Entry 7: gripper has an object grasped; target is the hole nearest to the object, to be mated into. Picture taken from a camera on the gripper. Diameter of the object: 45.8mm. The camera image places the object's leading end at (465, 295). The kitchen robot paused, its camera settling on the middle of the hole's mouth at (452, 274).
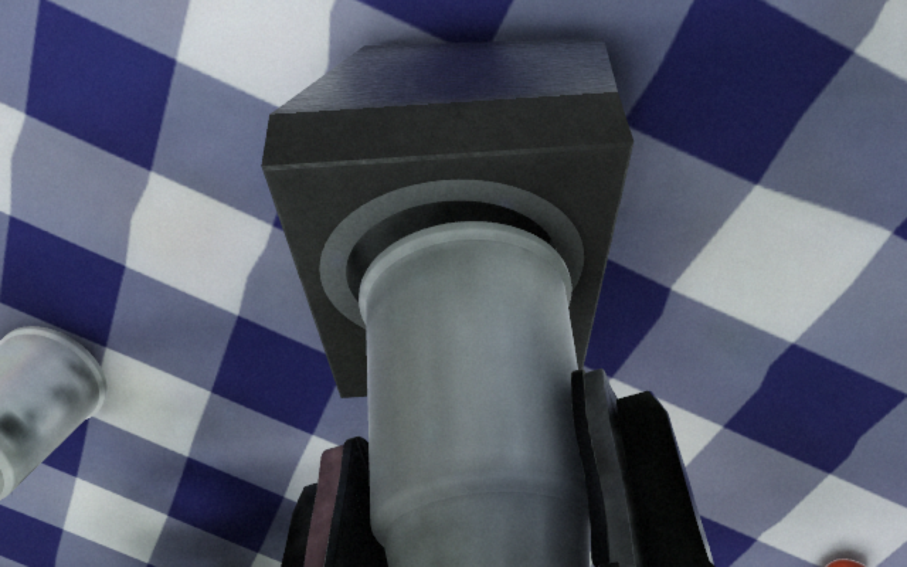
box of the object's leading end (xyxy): [359, 220, 569, 356]
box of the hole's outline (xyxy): [346, 201, 558, 333]
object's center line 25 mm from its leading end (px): (474, 394)
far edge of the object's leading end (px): (469, 355)
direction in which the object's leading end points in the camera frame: [-0.06, -0.76, 0.65]
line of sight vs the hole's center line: 51.9°
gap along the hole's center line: 6.7 mm
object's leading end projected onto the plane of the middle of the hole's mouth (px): (463, 271)
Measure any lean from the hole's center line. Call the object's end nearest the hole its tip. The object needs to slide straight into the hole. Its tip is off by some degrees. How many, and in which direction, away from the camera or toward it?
3.2 degrees, away from the camera.
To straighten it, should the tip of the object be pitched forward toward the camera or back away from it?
The tip should be pitched forward toward the camera.
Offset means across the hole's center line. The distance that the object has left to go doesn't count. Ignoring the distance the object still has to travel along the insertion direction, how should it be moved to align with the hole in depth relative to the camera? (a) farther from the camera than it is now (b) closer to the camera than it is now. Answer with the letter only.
a
